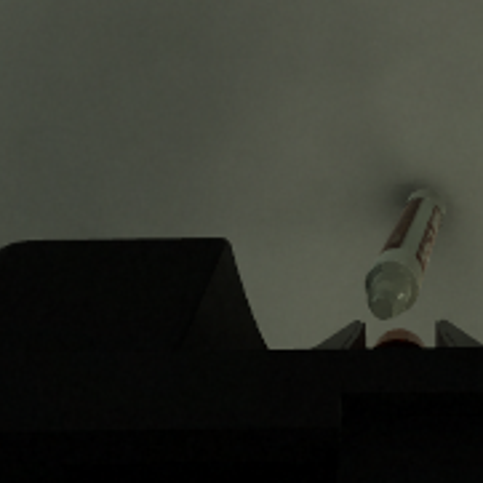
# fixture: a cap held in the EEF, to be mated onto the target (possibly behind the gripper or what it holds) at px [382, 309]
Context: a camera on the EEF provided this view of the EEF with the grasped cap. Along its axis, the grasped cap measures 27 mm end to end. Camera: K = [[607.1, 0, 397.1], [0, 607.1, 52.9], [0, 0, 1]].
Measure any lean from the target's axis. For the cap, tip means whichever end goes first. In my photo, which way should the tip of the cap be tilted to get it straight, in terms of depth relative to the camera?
Toward the camera
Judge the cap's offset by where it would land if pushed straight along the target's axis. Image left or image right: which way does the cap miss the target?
Image right
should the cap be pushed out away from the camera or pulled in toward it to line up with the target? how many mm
pulled in toward the camera, 2 mm
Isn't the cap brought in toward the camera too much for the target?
No
